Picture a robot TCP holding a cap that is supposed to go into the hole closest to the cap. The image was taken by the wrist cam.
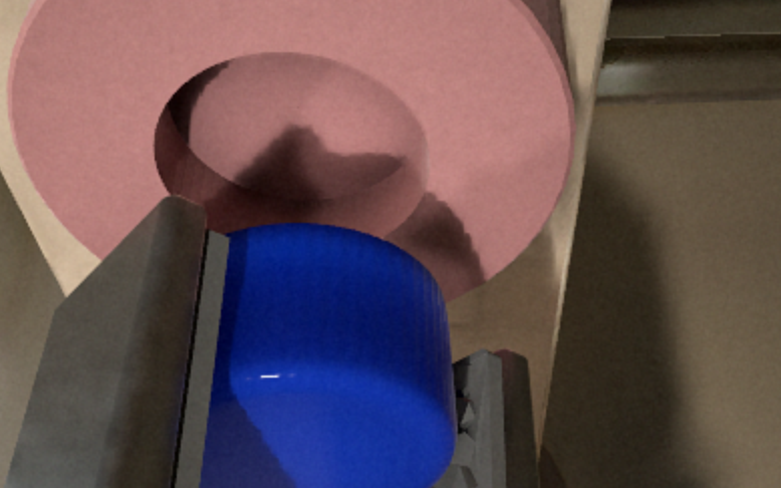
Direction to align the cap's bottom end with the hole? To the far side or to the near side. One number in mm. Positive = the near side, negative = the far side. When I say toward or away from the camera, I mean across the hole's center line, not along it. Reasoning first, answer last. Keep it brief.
Leading end at (299, 323), hole at (292, 166)
Gap along the axis ≈ 21.2 mm
Pushed straight in, it lands at (311, 180)
Its miss has a component of 11.6 px to the far side
Scale that way ≈ 6.18 px/mm
Offset = 11.6 / 6.18 = 1.9 mm
Final answer: 1.9
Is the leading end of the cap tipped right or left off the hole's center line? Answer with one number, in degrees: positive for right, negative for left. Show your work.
Leading end at (299, 323)
10 mm back along its center line: (298, 403)
If it were straight, that would be at (292, 402)
The difference has a component of 6.6 px right
At about 9.96 px/mm, that's 6.6 / 9.96 = 0.7 mm
Its back end leans asin(0.7 / 10) = 4° that way, so its leading end points left
Final answer: -4
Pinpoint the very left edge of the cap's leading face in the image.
(149, 316)
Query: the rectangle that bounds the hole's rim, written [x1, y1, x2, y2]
[153, 51, 430, 257]
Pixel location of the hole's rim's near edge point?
(301, 53)
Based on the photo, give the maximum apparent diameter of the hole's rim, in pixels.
277 px
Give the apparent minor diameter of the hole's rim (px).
202 px
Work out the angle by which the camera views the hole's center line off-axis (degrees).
44°
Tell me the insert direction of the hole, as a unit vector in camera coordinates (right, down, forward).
[0.04, -0.83, 0.56]
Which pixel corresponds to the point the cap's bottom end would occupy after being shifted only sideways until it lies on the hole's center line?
(277, 310)
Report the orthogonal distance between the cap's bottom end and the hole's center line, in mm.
3.0 mm
